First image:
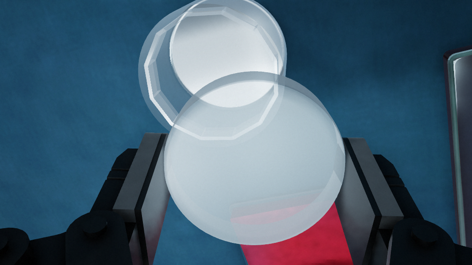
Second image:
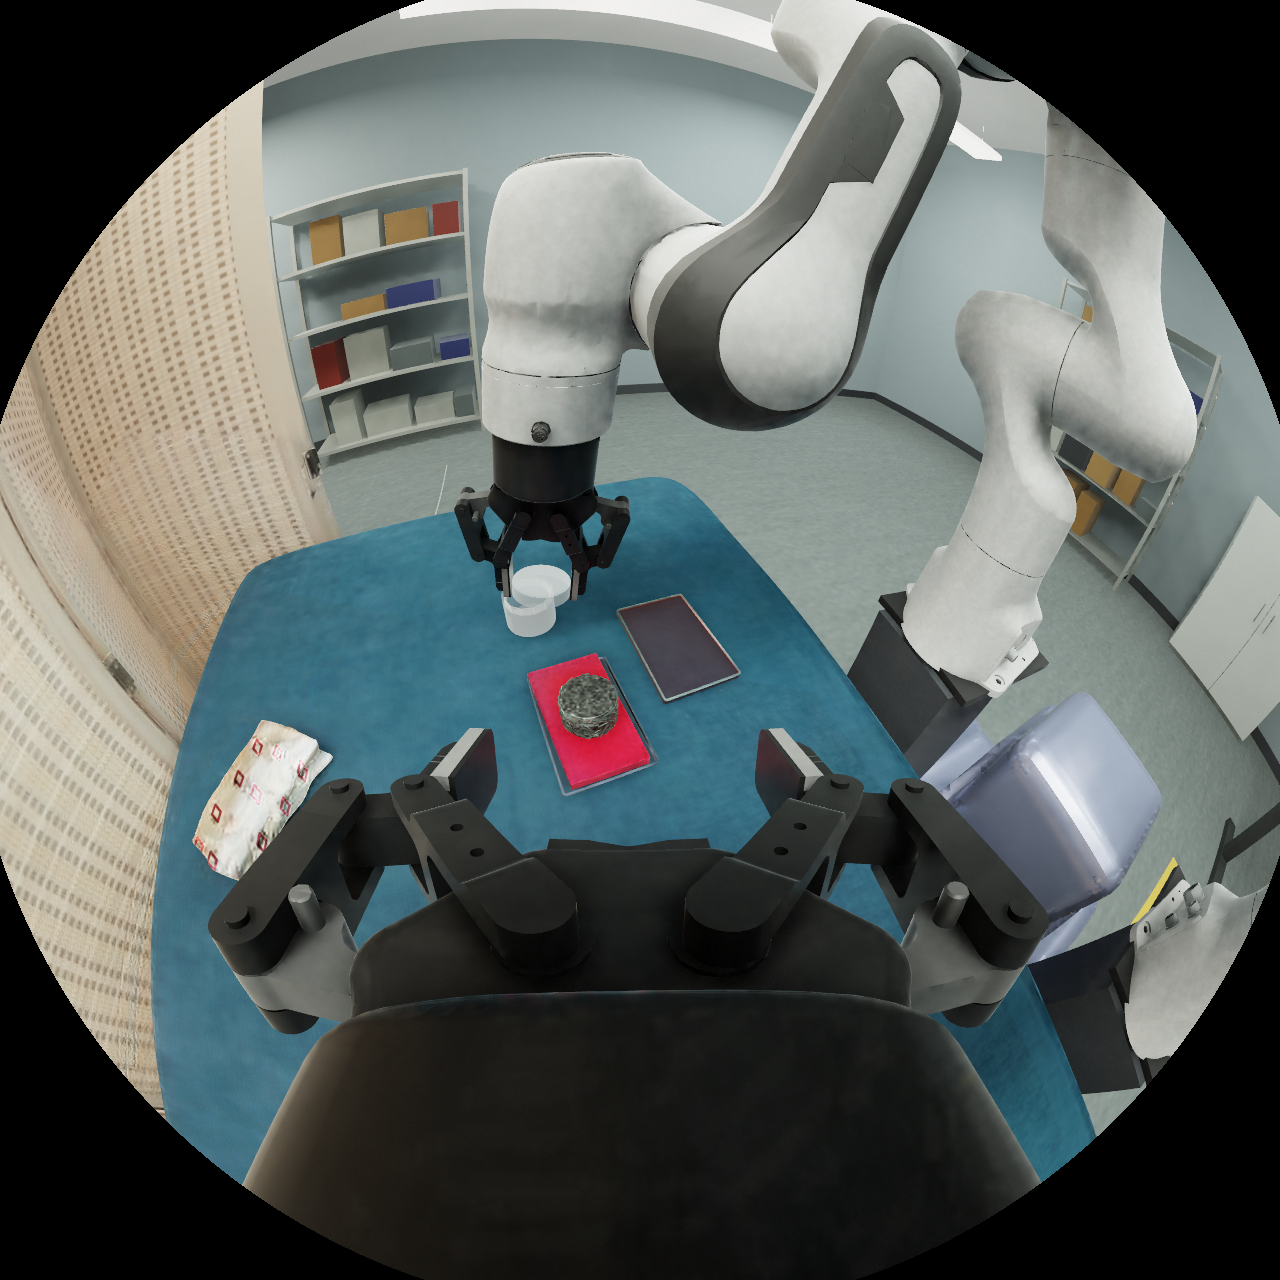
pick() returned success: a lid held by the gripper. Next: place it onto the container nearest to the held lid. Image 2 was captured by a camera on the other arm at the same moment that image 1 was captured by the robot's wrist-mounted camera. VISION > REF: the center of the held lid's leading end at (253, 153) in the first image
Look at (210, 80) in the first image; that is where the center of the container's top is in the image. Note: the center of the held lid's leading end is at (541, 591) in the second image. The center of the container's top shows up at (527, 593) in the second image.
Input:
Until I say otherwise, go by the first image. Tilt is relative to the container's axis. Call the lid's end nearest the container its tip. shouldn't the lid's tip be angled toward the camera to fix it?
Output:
yes
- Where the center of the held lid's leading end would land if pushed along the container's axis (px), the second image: (543, 605)
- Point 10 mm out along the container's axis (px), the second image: (525, 585)
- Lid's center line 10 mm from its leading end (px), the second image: (541, 582)
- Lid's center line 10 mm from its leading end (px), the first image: (253, 167)
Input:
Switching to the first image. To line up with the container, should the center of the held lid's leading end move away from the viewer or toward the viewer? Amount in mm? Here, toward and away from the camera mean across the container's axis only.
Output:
Toward, 11.9 mm
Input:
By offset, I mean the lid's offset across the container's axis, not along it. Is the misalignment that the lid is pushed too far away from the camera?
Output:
Yes
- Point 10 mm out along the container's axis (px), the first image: (205, 89)
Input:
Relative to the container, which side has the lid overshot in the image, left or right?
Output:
Right
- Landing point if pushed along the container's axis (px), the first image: (257, 131)
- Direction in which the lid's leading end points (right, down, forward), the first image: [0.02, -0.35, 0.93]
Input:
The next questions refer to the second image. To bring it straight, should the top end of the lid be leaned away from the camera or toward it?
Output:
Lean it 3 degrees toward the camera.
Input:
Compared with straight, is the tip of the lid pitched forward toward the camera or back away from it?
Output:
The tip is pitched forward toward the camera.
